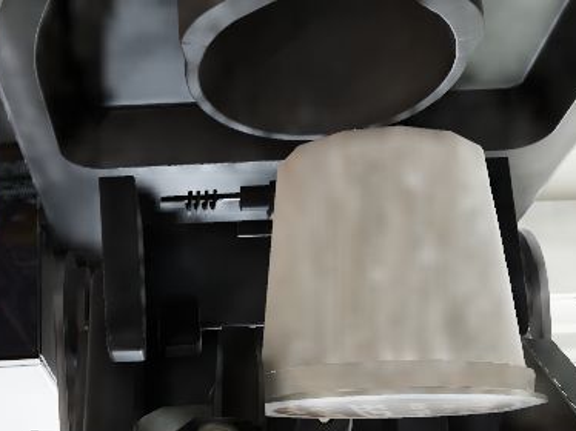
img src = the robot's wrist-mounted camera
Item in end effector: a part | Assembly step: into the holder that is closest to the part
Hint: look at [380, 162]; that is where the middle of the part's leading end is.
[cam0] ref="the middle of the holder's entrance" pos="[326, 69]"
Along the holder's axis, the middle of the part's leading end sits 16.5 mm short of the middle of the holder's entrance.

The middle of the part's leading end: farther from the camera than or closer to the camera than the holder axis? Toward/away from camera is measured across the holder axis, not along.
Farther
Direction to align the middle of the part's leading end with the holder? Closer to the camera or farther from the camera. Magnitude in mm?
Closer, 7 mm
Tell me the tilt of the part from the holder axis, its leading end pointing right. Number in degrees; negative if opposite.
5
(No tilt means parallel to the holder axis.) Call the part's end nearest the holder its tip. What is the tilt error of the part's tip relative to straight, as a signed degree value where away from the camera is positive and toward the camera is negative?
-8°
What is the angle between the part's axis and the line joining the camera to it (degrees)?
71°
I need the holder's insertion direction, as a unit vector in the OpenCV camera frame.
[-0.07, -0.94, 0.34]
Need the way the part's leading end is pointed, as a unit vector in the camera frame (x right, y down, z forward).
[-0.02, -0.98, 0.20]
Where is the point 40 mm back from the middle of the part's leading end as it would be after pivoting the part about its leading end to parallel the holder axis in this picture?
[410, 376]
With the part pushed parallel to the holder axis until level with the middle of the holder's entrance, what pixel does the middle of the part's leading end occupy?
[368, 83]
